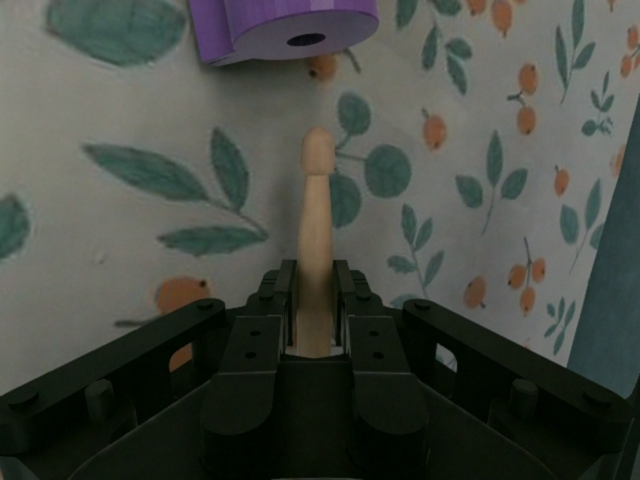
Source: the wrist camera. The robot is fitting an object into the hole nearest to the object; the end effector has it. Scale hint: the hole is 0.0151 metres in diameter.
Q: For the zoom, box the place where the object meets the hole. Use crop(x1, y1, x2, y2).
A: crop(140, 0, 490, 350)
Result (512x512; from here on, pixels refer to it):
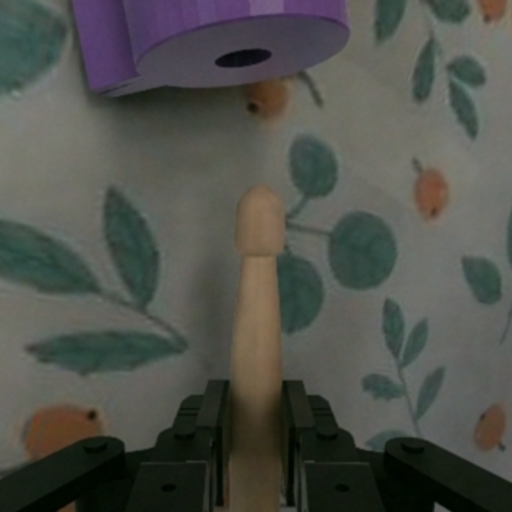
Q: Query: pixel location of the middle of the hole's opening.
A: x=243, y=58
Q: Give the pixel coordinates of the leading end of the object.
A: x=260, y=184
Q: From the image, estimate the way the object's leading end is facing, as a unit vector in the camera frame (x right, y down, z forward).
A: [0.01, -0.97, -0.26]
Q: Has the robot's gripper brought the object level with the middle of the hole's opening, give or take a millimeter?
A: no
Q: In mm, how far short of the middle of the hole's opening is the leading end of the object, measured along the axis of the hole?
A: 32 mm
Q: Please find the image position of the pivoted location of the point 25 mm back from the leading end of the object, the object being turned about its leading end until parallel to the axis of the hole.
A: x=272, y=277
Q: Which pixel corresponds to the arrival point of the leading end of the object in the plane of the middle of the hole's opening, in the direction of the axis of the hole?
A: x=242, y=53
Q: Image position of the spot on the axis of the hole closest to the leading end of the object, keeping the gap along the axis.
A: x=260, y=185
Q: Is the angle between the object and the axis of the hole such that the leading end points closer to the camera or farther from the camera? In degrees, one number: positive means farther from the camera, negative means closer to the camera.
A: 0
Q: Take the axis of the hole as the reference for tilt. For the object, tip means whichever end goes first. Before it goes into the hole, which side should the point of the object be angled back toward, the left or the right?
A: It should be angled back toward the left.
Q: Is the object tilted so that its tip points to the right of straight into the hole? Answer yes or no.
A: yes
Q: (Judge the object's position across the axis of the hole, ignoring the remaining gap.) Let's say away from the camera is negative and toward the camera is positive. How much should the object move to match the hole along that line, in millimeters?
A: -5 mm
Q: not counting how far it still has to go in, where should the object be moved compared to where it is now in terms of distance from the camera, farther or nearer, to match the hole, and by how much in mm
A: farther, 5 mm
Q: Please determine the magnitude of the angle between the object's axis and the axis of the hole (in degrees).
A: 8
